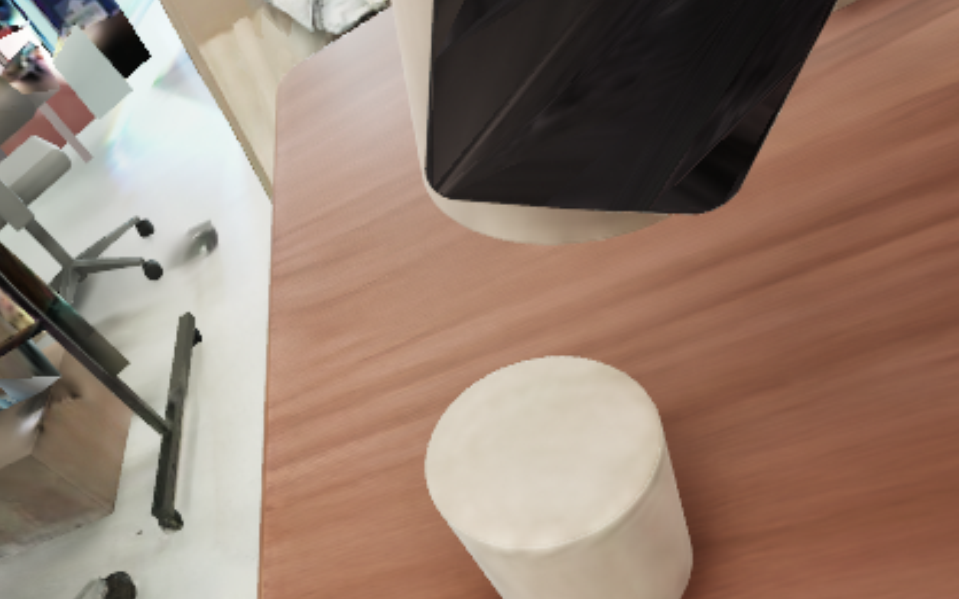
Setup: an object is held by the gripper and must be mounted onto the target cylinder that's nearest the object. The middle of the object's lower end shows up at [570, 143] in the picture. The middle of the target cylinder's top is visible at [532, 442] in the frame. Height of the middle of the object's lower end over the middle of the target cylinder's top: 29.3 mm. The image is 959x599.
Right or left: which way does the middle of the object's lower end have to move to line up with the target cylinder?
left

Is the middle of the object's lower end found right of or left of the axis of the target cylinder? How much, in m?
right, 0.0136 m

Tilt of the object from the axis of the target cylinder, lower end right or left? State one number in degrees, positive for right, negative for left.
-12.3

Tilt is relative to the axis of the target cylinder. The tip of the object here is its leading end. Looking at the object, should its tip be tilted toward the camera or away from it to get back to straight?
toward

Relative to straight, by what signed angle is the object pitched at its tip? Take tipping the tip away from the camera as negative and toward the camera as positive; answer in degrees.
-6.9°

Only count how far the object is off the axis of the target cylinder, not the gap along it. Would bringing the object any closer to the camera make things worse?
No

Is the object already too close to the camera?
No

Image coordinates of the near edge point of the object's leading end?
[611, 241]

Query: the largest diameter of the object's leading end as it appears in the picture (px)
325 px

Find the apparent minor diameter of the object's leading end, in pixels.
184 px

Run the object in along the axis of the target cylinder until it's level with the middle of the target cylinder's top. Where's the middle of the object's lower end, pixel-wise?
[621, 343]
